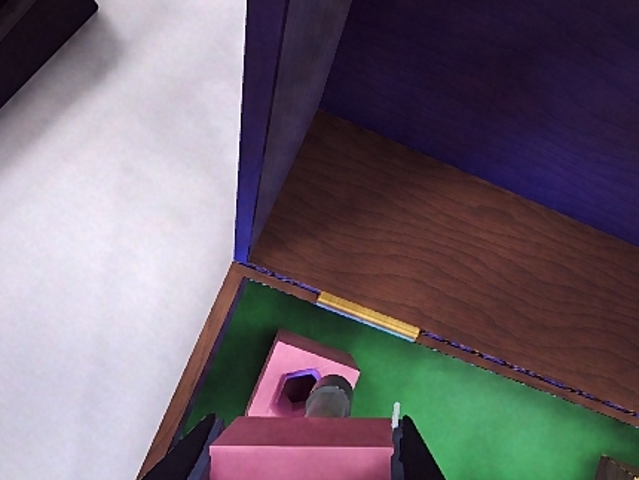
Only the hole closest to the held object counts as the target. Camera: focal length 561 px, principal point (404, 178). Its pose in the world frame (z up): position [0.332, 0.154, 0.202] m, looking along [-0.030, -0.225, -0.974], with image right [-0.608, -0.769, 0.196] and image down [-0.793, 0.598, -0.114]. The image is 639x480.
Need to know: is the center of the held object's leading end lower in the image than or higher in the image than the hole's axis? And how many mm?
3.8 mm higher

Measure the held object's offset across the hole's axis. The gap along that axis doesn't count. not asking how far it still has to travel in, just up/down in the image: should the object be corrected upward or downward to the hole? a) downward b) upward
a

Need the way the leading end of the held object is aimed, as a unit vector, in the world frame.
[-0.13, -0.10, -0.99]

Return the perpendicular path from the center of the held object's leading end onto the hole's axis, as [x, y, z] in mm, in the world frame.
[1.8, 8.5, 0.0]

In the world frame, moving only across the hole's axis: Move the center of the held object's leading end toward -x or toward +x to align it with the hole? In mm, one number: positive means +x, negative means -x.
1.8

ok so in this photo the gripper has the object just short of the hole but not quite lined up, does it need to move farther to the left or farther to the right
farther to the left

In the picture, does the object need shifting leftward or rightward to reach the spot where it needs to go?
It needs shifting leftward.

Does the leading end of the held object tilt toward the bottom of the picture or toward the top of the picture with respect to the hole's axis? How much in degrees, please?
2° down

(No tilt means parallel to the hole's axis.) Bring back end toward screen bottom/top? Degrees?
Toward screen bottom, 2°

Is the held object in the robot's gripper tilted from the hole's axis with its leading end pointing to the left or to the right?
Right

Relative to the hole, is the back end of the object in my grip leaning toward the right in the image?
No
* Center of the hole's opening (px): (302, 400)
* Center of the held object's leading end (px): (332, 395)
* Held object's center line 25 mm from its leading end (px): (323, 421)
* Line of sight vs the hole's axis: 15°
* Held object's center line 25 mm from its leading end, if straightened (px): (340, 425)
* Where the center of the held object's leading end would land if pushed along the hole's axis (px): (329, 384)
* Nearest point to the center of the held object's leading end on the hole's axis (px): (303, 412)
